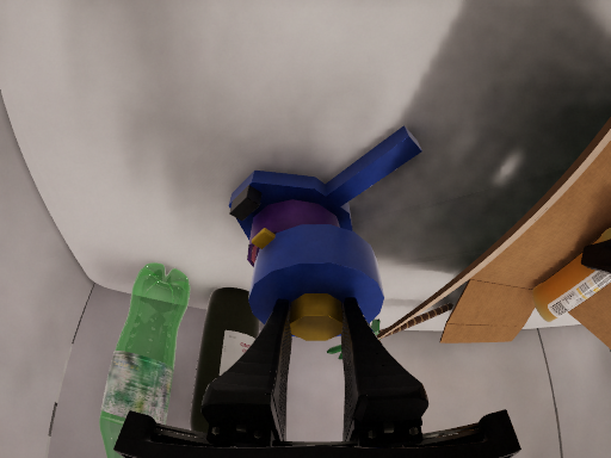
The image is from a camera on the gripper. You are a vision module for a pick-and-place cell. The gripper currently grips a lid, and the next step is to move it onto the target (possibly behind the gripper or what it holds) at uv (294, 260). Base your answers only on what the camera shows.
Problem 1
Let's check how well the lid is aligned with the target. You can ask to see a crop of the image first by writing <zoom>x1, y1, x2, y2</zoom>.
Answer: <zoom>200, 120, 470, 390</zoom>
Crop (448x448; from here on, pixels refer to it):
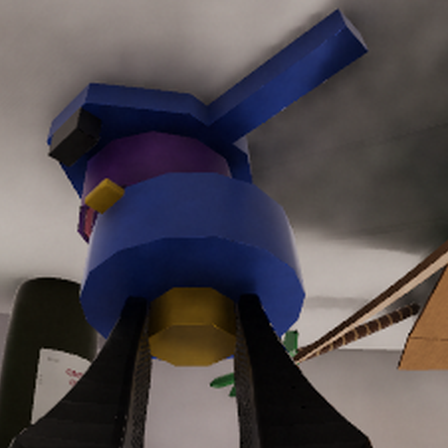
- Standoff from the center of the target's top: 15.3 mm
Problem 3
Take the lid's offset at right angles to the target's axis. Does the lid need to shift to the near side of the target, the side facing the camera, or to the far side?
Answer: far
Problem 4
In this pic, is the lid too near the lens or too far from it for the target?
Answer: Too near
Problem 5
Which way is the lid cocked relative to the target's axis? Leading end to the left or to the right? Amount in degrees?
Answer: 0 degrees
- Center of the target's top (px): [156, 232]
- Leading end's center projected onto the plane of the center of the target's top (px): [192, 213]
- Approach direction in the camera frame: [0.02, -0.77, 0.64]
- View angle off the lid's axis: 49 degrees
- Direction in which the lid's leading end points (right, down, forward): [0.02, -0.66, 0.75]
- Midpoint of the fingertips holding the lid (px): [192, 321]
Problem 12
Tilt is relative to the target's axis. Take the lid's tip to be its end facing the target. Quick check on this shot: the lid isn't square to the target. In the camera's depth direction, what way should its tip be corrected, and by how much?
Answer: Toward the camera, 9°
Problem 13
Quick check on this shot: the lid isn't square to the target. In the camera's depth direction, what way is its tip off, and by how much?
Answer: Away from the camera, 9°
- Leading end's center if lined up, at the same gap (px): [154, 266]
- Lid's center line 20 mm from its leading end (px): [192, 295]
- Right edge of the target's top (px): [236, 233]
